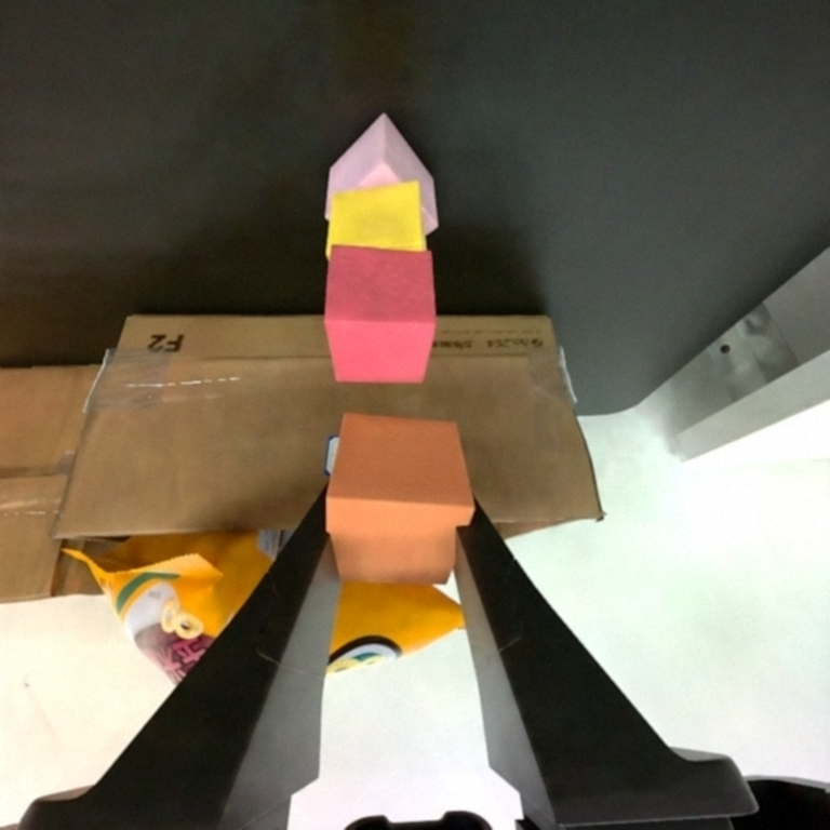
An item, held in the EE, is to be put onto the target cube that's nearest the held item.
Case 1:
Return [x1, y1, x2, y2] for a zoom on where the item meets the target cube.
[230, 250, 560, 580]
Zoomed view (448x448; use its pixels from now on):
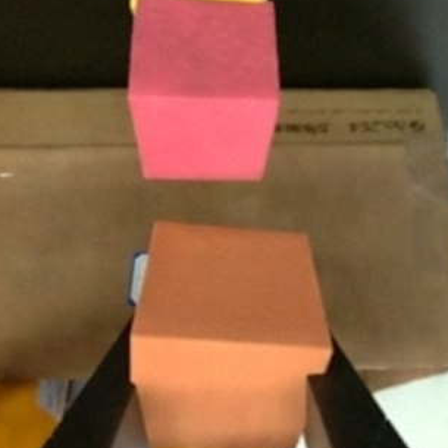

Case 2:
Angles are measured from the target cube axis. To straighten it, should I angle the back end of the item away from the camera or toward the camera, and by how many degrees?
Away from the camera, 30 degrees

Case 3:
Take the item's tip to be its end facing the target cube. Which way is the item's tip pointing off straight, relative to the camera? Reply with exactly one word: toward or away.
away

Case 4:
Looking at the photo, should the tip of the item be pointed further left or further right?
It should be pointed further left.

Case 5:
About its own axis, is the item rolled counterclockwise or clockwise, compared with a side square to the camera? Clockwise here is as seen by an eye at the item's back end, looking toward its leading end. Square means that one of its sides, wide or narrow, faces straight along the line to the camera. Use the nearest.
Clockwise

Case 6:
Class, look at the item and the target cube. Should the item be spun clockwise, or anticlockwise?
anticlockwise

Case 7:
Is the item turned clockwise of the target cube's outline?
Yes.

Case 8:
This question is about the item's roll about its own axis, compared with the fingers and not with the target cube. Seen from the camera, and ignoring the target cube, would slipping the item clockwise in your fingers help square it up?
No

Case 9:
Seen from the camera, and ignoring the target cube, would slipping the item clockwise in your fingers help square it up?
No

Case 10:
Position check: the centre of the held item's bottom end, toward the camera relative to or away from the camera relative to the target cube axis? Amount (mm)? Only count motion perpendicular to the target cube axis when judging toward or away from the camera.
9.4 mm away

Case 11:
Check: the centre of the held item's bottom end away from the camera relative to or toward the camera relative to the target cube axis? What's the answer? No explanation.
Away
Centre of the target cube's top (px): (204, 145)
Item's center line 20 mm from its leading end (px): (223, 343)
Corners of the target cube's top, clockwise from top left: (126, 96), (282, 102), (262, 182), (143, 179)
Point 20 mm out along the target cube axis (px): (204, 213)
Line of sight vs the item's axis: 42°
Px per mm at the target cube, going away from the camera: 2.2
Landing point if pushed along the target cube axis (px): (223, 164)
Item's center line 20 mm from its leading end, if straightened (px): (225, 362)
